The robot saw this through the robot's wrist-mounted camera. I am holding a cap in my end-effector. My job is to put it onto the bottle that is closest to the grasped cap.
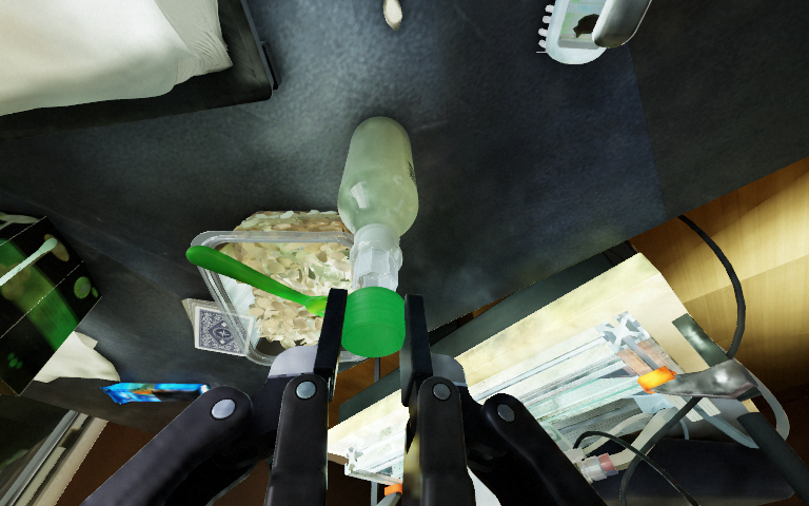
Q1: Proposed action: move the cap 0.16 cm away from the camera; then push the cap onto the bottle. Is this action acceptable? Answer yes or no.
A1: No. That move goes the wrong way. Move the cap 0.16 cm towards the camera. Then push it straight on.
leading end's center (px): (374, 304)
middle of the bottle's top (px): (375, 286)
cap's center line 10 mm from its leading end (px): (373, 324)
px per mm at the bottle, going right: 2.3
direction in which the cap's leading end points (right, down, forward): [-0.05, -0.67, 0.74]
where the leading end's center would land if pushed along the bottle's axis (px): (374, 288)
